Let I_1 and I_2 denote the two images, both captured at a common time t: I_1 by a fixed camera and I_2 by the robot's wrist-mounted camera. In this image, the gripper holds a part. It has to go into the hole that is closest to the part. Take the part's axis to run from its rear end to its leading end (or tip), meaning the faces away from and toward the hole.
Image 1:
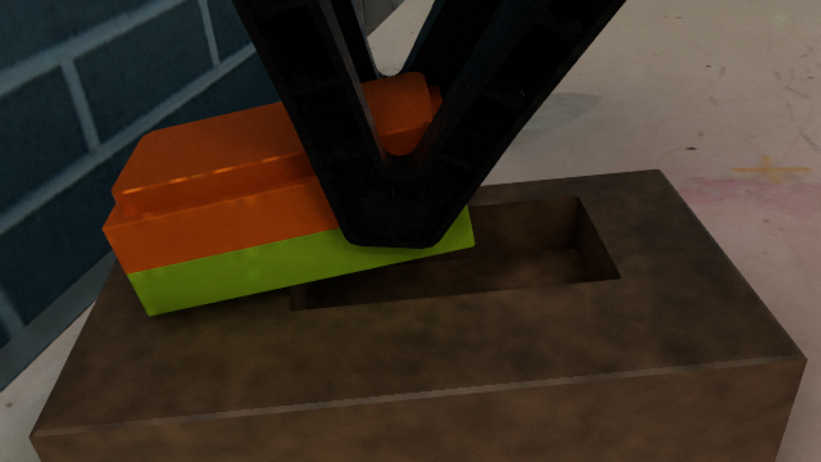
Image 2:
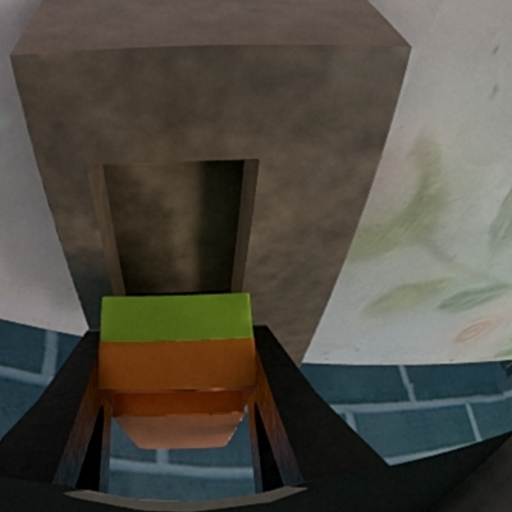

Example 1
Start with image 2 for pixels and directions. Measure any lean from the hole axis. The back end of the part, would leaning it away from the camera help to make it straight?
No
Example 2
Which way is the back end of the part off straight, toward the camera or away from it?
Away from the camera, by 8°.
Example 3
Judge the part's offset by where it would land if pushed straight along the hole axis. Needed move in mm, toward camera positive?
27.1 mm
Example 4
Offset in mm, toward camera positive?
-27.1 mm
